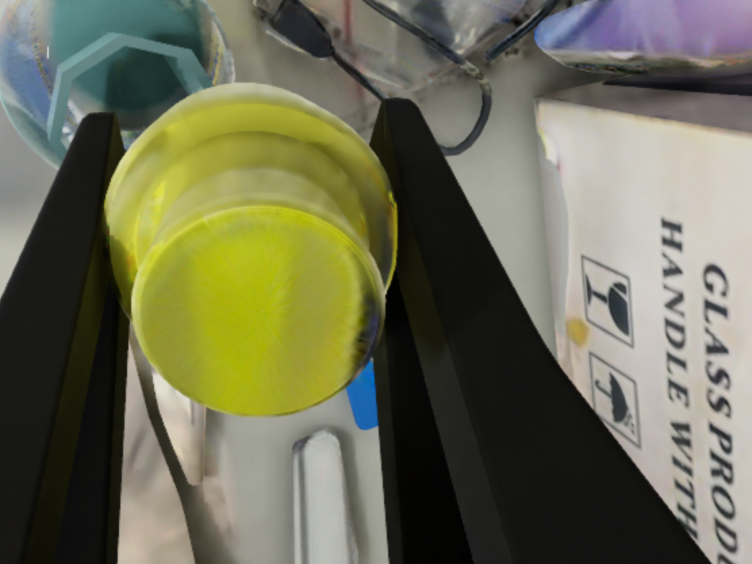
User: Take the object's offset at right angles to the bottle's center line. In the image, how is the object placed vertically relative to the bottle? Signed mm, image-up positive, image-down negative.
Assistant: -8.2 mm

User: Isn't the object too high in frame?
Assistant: No

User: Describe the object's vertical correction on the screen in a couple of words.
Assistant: Move it up

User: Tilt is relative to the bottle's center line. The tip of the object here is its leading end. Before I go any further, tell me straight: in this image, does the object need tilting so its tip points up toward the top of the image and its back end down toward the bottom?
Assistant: Yes

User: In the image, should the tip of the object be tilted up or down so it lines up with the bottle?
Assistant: up

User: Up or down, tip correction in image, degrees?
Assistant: Up 3°

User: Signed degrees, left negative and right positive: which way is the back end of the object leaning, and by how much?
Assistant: -12°

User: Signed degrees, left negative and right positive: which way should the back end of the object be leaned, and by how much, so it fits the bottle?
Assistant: +12°

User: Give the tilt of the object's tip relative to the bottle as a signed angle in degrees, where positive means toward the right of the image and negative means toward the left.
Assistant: +12°

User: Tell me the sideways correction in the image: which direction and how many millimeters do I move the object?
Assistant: Left, 10.9 mm
